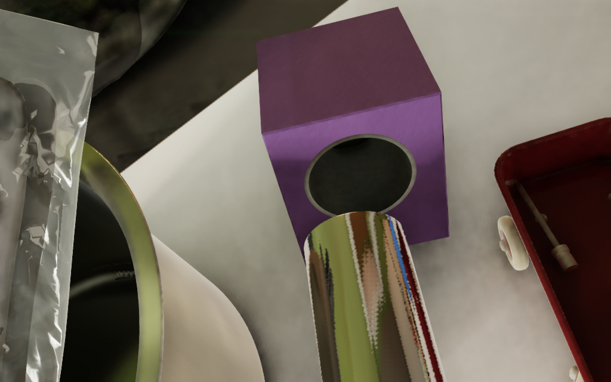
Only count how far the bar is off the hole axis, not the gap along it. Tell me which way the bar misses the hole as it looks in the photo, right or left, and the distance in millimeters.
Left, 5.9 millimeters

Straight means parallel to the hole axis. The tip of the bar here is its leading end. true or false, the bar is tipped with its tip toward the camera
true
